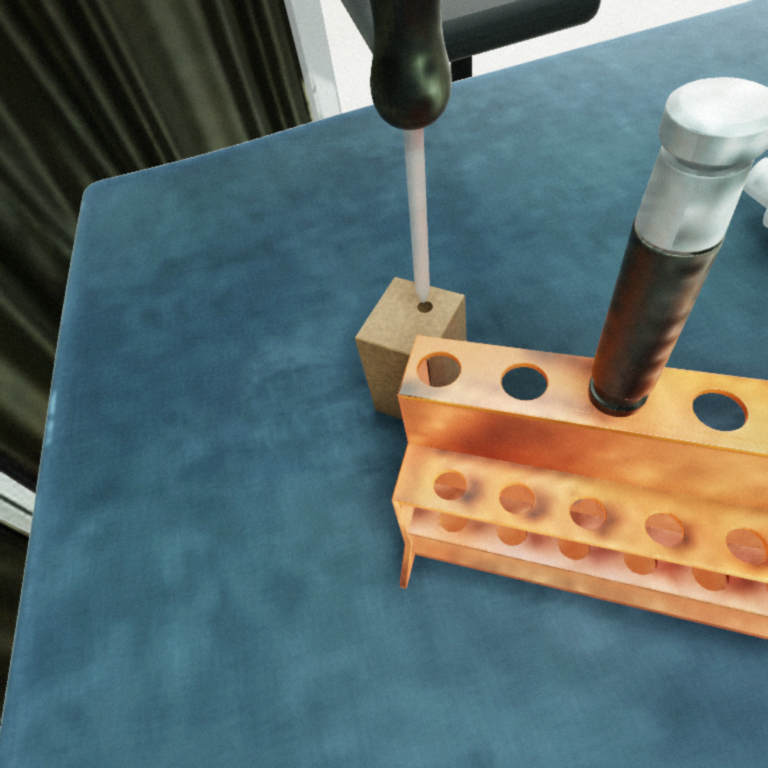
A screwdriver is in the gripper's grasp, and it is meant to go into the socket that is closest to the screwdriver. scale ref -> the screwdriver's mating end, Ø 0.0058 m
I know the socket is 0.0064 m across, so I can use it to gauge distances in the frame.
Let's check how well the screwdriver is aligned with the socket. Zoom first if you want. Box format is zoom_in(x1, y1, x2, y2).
zoom_in(380, 240, 480, 340)
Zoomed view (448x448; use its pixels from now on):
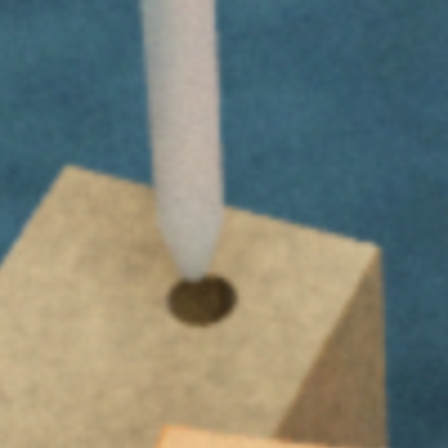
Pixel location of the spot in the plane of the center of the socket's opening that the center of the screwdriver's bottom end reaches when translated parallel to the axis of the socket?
(196, 299)
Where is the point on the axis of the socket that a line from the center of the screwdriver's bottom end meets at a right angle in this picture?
(198, 269)
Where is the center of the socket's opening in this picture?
(201, 300)
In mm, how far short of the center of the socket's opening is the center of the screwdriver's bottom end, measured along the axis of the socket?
4.0 mm
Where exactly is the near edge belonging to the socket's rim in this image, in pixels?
(204, 326)
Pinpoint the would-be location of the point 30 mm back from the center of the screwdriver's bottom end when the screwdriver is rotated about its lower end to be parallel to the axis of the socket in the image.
(161, 6)
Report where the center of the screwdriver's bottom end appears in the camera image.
(193, 269)
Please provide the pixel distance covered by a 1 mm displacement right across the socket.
11.1
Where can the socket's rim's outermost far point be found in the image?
(198, 274)
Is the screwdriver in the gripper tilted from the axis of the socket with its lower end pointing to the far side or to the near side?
Far side
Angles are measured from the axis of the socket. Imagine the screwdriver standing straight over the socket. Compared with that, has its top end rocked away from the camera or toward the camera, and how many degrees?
Toward the camera, 4 degrees.
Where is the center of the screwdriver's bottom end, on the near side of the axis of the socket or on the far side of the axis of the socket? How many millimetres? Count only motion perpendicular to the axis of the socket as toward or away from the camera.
Far side, 0.1 mm
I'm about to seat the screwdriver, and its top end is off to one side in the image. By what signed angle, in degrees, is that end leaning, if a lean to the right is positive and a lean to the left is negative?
2°
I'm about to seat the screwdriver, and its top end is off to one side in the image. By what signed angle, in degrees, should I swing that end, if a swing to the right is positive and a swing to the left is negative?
-2°
